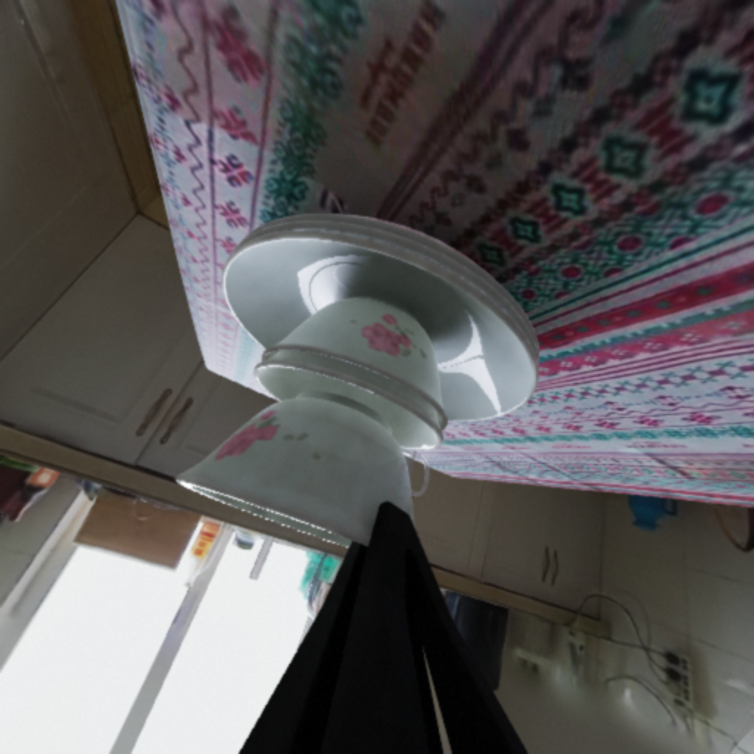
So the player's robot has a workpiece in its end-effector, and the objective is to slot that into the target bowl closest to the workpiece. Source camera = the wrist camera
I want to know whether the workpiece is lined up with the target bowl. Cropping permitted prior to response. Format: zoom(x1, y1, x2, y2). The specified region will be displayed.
zoom(100, 260, 500, 660)
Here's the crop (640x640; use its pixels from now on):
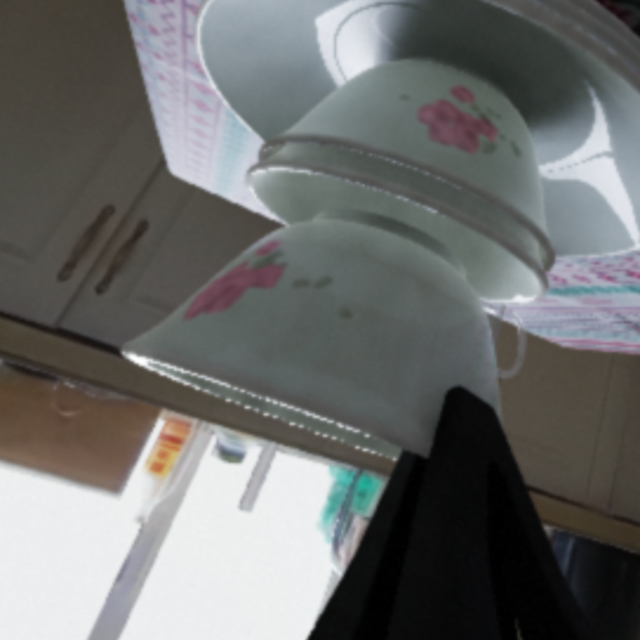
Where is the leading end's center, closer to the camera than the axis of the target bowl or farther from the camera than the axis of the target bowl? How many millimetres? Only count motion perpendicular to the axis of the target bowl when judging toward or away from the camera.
Hard to tell from this view: somewhere between 19.0 mm closer and 5.0 mm closer. I'd look again from closer, or from another side.
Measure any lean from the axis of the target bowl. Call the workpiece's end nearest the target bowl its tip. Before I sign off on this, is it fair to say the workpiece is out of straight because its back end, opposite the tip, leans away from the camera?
No
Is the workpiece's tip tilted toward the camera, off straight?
No.
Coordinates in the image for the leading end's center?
(388, 253)
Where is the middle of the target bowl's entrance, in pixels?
(393, 245)
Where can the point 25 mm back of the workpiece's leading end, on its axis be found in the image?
(360, 326)
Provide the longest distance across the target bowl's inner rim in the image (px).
302
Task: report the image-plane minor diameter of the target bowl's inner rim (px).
75
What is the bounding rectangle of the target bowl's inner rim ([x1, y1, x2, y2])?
[251, 171, 535, 299]
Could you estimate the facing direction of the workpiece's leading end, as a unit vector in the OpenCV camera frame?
[0.29, -0.81, 0.51]
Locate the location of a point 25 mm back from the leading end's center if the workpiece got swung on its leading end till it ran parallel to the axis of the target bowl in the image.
(359, 328)
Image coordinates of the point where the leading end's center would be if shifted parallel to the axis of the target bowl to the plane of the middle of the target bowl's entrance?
(393, 240)
